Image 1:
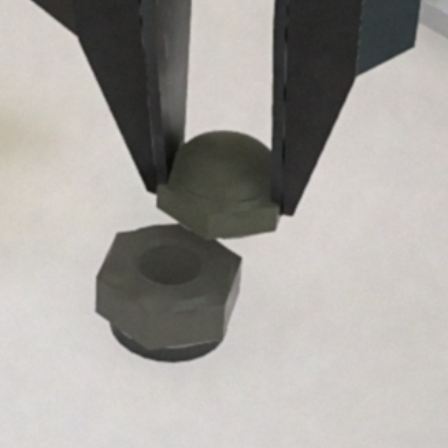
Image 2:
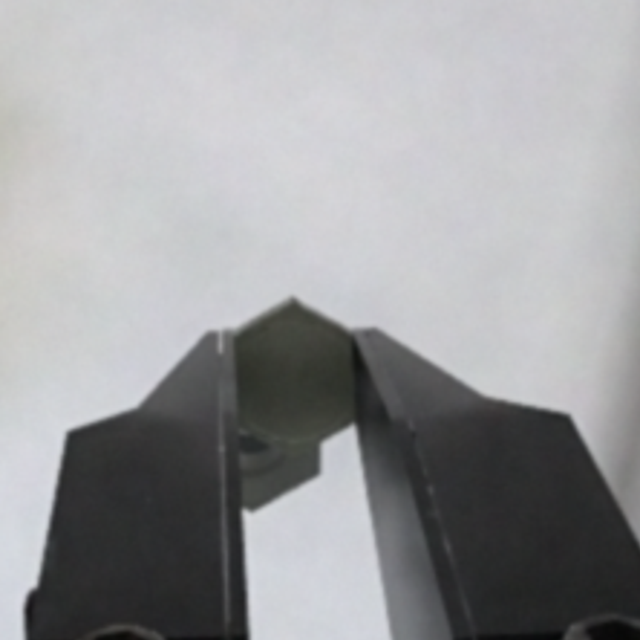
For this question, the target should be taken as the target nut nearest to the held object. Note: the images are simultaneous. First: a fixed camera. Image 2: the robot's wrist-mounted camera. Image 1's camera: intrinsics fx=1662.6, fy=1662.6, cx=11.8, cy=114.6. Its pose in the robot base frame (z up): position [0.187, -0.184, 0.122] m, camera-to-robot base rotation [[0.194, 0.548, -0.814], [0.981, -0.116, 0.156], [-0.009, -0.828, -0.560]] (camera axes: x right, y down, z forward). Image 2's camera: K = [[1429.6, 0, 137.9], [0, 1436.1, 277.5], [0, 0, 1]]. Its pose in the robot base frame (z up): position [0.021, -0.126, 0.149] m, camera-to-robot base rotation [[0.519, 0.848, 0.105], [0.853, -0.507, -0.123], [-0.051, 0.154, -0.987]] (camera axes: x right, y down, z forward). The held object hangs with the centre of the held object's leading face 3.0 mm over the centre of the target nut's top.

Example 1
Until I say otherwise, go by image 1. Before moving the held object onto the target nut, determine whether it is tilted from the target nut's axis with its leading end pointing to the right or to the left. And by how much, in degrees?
left, 0.2°
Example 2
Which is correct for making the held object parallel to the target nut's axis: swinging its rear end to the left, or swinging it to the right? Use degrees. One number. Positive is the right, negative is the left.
-0.2
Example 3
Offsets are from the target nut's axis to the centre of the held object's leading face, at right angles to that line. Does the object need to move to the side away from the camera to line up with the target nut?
No
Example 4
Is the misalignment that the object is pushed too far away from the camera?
Yes
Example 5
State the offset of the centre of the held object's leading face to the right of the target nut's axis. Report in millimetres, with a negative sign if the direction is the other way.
5
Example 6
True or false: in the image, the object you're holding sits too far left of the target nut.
False
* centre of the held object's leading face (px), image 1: (222, 205)
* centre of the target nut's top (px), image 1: (170, 260)
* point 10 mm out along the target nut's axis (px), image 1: (175, 185)
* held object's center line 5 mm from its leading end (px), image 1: (225, 167)
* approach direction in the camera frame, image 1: [0.01, 0.83, 0.56]
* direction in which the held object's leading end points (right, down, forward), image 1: [0.01, 0.83, 0.56]
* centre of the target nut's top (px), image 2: (251, 437)
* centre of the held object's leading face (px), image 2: (291, 371)
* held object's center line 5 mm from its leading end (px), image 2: (294, 382)
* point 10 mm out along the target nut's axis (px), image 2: (254, 466)
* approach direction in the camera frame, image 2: [0.05, -0.15, 0.99]
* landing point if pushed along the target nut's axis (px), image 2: (289, 364)
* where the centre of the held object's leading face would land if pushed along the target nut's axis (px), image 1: (221, 227)
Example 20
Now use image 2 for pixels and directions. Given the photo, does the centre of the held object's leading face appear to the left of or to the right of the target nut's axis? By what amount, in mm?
right, 4 mm
